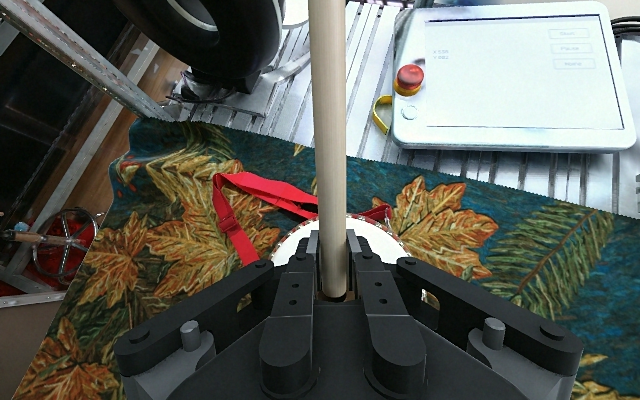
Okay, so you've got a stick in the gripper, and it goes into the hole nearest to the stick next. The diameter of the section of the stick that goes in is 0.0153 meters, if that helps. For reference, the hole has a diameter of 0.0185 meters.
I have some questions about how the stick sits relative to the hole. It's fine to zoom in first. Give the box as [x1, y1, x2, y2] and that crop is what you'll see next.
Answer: [280, 210, 400, 330]
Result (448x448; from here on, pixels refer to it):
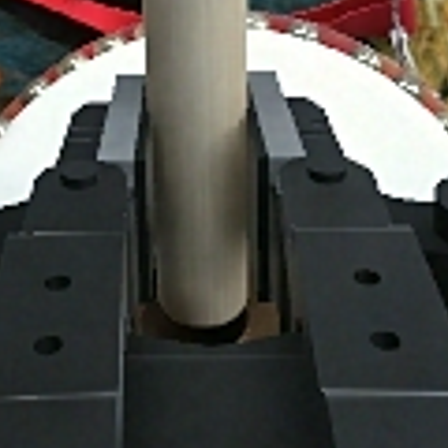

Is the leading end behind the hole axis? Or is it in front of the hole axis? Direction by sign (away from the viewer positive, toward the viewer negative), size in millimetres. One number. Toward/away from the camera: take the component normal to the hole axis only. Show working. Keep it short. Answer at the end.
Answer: Leading end at (202, 300), hole at (193, 320)
Gap along the axis ≈ 2.0 mm
Pushed straight in, it lands at (203, 310)
Its miss has a component of 8.7 px away from the viewer
Scale that way ≈ 4.06 px/mm
Offset = 8.7 / 4.06 = 2.1 mm
Answer: +2.1

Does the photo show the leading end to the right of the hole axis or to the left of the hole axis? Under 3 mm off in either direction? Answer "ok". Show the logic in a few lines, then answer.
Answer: Leading end at (202, 300), hole at (193, 320)
Gap along the axis ≈ 2.0 mm
Pushed straight in, it lands at (203, 310)
Its miss has a component of 12.2 px to the right
Scale that way ≈ 5.93 px/mm
Offset = 12.2 / 5.93 = 2.1 mm
Answer: ok

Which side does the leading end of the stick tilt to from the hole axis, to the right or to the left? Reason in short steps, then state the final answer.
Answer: Leading end at (202, 300)
30 mm back along its center line: (198, 143)
If it were straight, that would be at (180, 144)
The difference has a component of 18.2 px to the right
At about 6.3 px/mm, that's 18.2 / 6.3 = 2.9 mm
Its back end leans asin(2.9 / 30) = 6° that way, so its leading end points to the left
Answer: Left
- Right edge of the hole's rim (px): (248, 312)
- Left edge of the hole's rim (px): (138, 328)
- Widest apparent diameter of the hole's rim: 111 px
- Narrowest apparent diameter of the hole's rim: 76 px
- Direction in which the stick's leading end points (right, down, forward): [0.04, 0.95, 0.32]
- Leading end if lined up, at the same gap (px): (191, 310)
